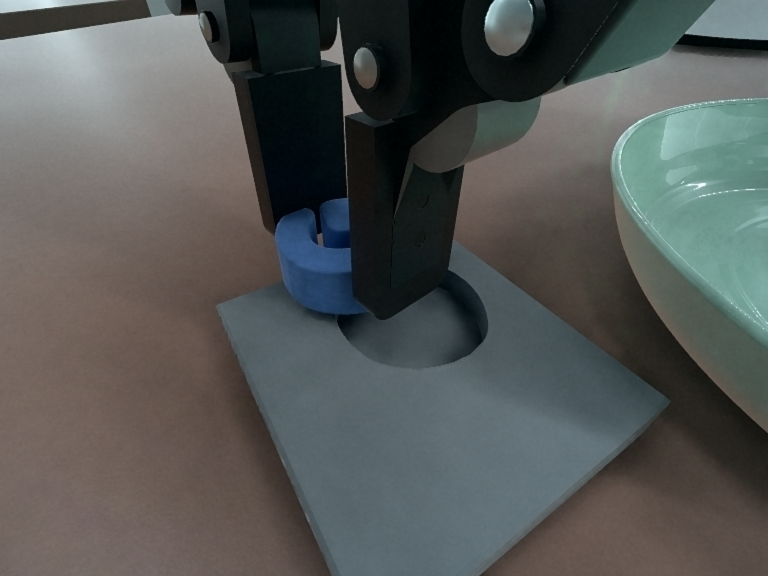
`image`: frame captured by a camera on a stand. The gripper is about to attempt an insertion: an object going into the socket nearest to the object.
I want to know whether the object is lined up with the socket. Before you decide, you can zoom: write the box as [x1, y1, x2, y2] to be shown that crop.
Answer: [200, 80, 650, 530]
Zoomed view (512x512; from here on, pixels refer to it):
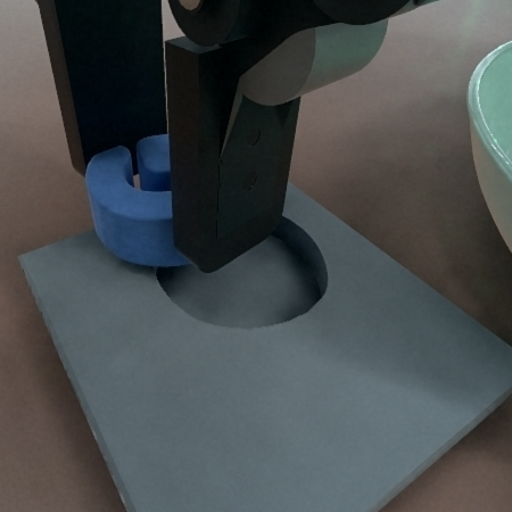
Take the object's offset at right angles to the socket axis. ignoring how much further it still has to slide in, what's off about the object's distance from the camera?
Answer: it's too far
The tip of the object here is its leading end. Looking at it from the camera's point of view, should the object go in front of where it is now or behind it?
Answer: front
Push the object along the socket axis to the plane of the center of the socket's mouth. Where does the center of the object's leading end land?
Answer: (166, 226)
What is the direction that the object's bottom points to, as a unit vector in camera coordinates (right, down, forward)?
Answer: [-0.01, 0.76, 0.65]
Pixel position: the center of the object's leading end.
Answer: (166, 218)
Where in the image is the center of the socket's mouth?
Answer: (237, 259)
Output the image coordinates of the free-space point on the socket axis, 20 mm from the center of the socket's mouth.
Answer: (242, 177)
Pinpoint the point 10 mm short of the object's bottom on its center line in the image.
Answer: (163, 179)
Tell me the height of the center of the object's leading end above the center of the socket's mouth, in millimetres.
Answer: 2.4 mm
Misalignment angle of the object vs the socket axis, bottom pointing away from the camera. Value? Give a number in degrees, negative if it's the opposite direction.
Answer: -1
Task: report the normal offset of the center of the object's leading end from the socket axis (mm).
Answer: 18.4 mm
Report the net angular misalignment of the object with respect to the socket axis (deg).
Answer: 1 degree
